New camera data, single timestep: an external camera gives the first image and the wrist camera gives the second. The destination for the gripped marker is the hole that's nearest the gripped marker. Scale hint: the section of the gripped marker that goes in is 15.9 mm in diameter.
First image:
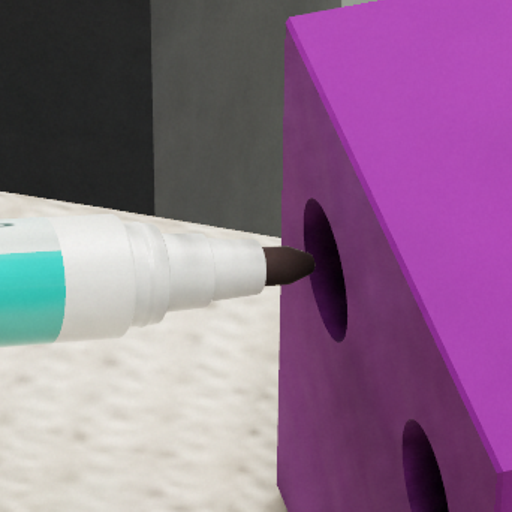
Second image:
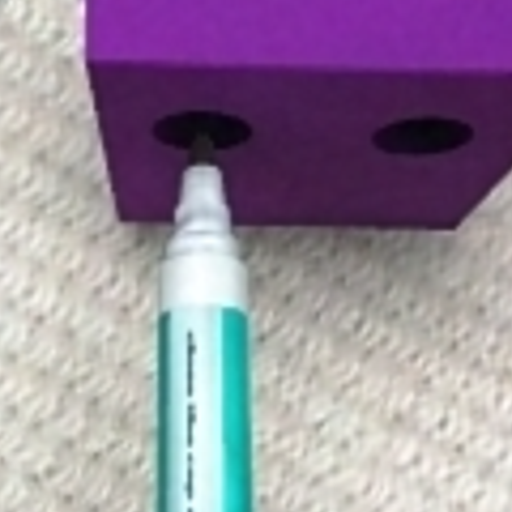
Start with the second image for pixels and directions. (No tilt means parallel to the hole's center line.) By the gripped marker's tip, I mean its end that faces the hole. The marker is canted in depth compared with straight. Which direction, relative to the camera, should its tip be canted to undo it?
Toward the camera
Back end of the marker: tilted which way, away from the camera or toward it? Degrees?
Toward the camera, 11.0°
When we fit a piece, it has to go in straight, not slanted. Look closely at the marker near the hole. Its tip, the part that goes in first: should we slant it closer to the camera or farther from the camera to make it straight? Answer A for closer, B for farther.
A
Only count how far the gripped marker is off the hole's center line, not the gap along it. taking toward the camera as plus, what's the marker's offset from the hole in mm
+2 mm
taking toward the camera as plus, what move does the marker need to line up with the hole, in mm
-2 mm
